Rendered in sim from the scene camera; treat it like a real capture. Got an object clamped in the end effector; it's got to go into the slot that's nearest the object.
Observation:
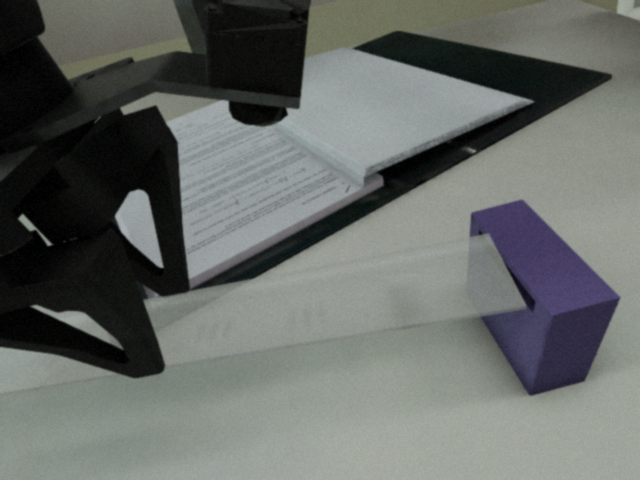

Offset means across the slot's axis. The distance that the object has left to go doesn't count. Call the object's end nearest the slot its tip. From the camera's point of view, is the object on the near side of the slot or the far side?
The near side.
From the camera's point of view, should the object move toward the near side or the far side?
Toward the far side.
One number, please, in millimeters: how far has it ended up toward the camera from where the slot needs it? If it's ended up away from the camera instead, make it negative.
+16.4 mm
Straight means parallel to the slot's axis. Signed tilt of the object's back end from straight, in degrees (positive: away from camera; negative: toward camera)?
+9°
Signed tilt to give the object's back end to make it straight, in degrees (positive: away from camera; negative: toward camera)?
-9°
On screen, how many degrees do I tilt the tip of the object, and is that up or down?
5°, up
